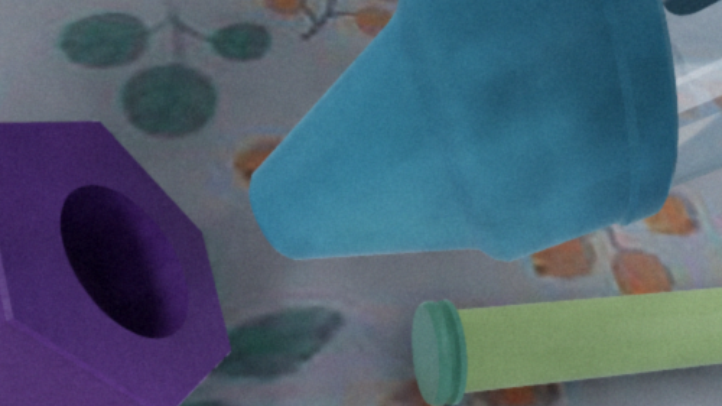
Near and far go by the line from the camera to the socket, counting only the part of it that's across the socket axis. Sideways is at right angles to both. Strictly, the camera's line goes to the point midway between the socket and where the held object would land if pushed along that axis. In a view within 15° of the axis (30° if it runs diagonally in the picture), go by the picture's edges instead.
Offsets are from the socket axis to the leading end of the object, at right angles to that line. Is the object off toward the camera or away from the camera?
toward the camera

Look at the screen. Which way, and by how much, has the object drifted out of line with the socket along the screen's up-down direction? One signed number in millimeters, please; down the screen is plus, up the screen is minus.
+2.1 mm

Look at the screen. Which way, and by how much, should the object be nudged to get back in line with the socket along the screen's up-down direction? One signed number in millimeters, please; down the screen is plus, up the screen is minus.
-2.1 mm
